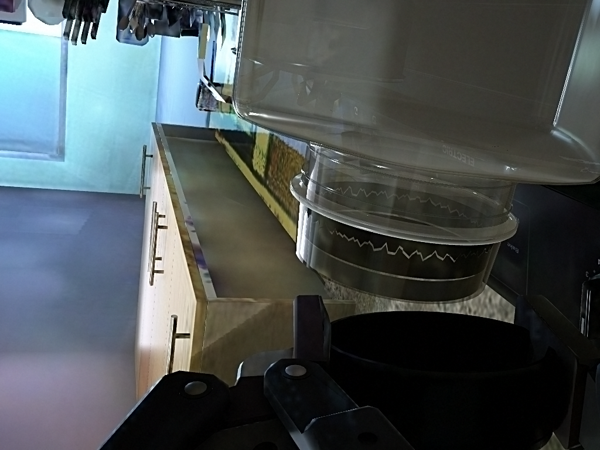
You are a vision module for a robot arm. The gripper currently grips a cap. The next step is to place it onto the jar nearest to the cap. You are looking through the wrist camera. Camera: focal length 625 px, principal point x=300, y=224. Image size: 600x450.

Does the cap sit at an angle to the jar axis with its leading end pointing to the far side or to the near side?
far side
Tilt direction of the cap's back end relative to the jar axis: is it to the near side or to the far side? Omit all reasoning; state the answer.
near side
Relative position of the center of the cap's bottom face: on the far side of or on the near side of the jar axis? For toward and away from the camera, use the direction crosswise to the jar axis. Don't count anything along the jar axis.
near side
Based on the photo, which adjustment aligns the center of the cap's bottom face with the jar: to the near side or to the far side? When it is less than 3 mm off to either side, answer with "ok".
far side
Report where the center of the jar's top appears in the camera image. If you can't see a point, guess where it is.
x=389, y=261
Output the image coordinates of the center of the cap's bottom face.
x=432, y=336
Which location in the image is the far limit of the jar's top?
x=398, y=234
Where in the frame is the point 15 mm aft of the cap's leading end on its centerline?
x=431, y=397
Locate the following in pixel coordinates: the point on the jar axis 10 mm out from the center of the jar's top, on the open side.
x=381, y=297
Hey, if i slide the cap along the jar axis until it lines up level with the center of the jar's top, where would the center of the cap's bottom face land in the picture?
x=443, y=292
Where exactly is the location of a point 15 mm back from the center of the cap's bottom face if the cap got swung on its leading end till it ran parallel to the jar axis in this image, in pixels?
x=420, y=390
